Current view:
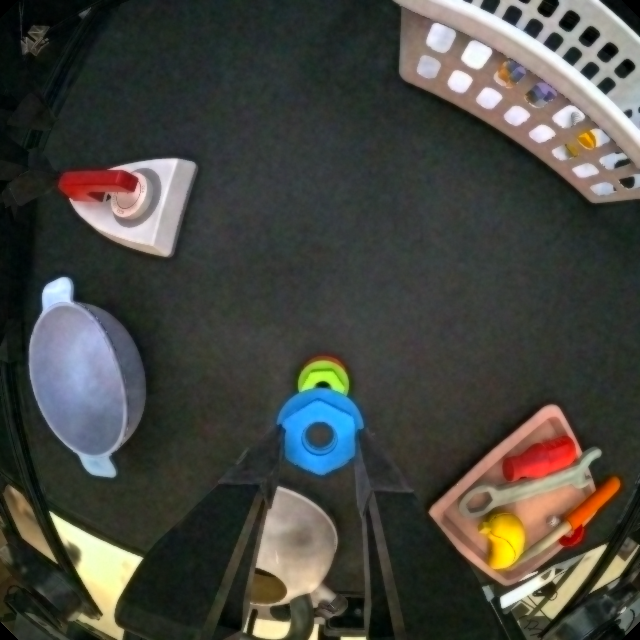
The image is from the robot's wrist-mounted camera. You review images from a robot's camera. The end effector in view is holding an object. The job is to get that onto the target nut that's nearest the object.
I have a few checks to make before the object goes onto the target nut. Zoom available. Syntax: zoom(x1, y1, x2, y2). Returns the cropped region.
zoom(210, 330, 400, 520)
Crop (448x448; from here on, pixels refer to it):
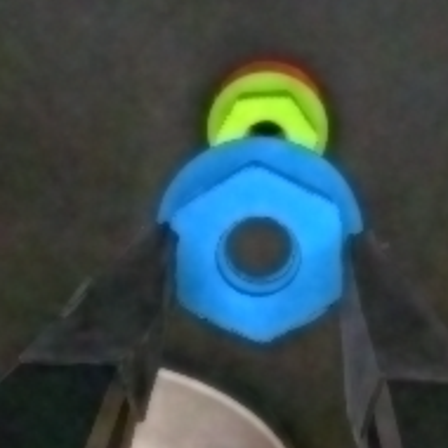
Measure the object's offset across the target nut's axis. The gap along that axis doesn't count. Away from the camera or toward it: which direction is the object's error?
Toward the camera.
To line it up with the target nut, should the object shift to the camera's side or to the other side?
the other side
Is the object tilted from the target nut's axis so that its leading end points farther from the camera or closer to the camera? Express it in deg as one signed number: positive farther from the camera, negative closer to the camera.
11
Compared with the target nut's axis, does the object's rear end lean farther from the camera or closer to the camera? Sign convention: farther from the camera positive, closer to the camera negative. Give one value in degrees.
-11
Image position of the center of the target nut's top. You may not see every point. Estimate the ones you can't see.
(266, 143)
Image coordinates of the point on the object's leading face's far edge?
(249, 331)
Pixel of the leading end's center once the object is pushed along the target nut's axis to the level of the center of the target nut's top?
(270, 121)
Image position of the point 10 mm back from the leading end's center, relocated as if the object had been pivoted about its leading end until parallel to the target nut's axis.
(256, 263)
